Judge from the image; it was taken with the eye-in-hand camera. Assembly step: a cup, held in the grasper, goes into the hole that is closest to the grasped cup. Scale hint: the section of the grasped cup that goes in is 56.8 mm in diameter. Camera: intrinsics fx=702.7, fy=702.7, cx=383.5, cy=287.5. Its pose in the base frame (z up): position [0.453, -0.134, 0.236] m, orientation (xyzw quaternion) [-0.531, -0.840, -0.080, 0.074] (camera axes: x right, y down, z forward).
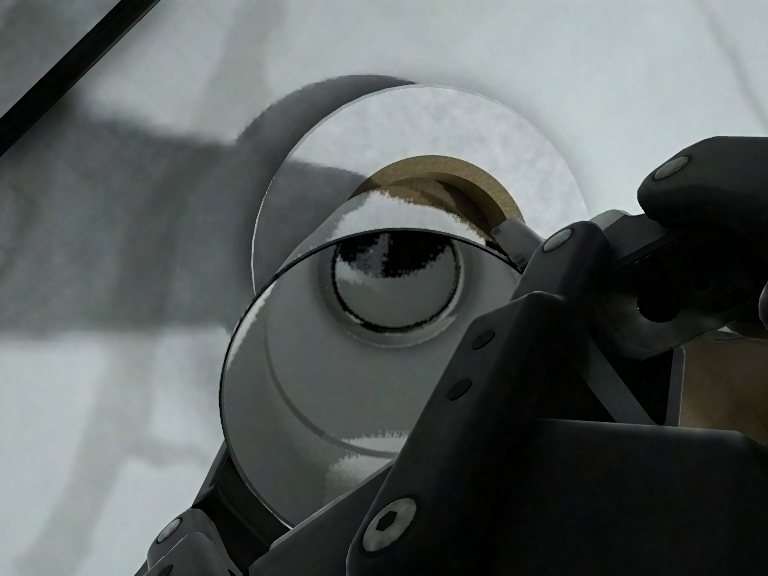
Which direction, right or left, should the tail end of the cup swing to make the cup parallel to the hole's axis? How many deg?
right, 11.6°

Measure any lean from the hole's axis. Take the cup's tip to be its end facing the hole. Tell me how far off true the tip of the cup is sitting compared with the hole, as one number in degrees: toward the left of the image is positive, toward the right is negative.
-11.6°

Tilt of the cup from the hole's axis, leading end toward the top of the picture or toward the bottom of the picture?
up

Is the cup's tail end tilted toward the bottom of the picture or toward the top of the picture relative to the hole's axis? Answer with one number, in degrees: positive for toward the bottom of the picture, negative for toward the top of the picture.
14.5

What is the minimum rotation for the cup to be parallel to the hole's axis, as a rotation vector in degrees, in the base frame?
[-4, -18, 0]

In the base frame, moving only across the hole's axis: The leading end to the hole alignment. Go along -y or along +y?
+y

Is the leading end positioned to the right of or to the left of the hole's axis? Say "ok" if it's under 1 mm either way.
left

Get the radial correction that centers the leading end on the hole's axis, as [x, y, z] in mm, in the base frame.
[-7.6, 13.1, 0.0]

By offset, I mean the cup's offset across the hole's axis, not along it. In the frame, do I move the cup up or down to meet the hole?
up

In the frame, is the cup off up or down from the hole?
down
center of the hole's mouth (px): (432, 263)
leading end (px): (395, 267)
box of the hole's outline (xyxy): [344, 172, 516, 352]
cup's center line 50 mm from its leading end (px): (398, 322)
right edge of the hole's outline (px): (517, 262)
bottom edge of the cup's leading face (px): (394, 337)
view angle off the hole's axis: 16.1°
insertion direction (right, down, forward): [-0.21, -0.06, 0.98]
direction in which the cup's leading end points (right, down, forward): [0.00, -0.30, 0.95]
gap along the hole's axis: 9 mm
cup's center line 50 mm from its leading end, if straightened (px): (439, 273)
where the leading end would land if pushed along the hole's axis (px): (389, 266)
